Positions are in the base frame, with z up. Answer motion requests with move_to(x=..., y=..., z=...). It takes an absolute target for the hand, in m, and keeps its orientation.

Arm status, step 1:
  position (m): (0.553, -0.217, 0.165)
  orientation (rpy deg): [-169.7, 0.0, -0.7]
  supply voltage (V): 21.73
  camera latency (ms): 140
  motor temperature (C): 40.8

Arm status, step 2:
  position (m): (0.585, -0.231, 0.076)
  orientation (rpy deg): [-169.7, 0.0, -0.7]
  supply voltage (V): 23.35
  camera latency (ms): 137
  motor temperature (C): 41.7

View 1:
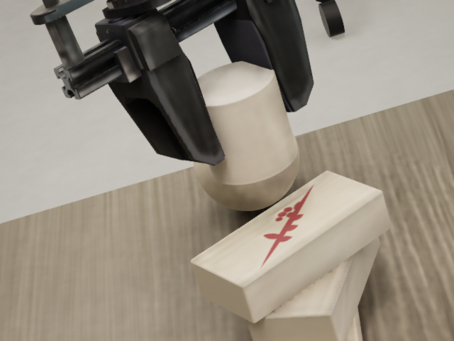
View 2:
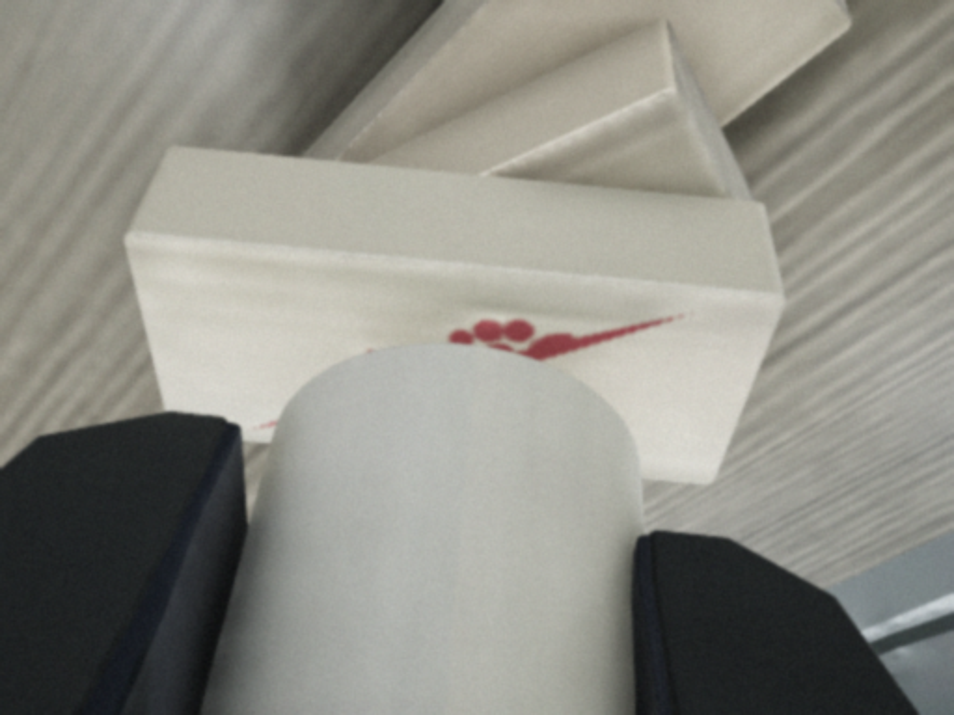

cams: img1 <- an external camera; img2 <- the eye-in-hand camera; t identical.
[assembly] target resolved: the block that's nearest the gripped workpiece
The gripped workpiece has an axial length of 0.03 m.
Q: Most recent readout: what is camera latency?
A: 137 ms

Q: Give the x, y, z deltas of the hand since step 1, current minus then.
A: (0.032, -0.014, -0.089)
